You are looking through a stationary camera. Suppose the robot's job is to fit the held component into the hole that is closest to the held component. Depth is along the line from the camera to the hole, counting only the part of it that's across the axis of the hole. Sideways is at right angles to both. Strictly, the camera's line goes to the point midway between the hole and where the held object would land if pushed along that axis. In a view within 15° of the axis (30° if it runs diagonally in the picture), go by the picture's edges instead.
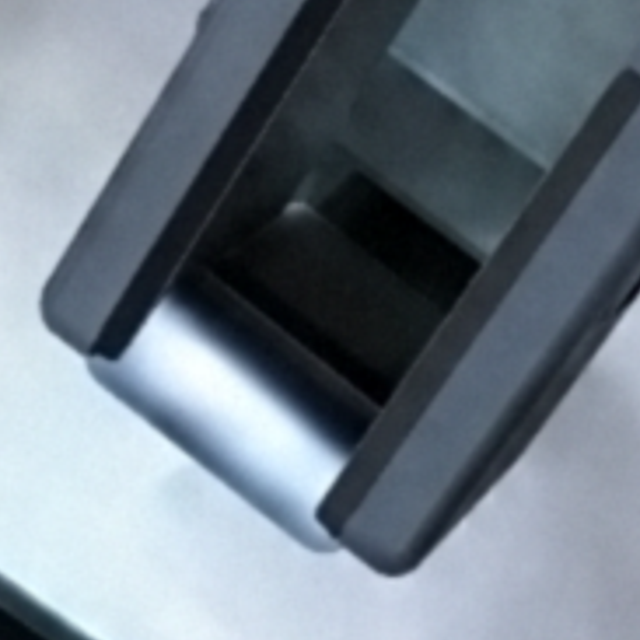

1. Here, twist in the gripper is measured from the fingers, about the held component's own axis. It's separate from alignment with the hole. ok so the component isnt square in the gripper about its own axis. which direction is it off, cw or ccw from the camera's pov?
cw

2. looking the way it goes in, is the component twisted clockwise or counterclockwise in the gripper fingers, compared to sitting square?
clockwise

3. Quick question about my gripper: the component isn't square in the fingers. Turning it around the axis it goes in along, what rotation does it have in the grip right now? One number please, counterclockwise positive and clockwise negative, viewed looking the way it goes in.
-2°

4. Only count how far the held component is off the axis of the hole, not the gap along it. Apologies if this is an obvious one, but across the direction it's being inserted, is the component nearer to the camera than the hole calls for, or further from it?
nearer

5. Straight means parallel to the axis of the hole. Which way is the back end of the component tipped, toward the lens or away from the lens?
Toward the lens
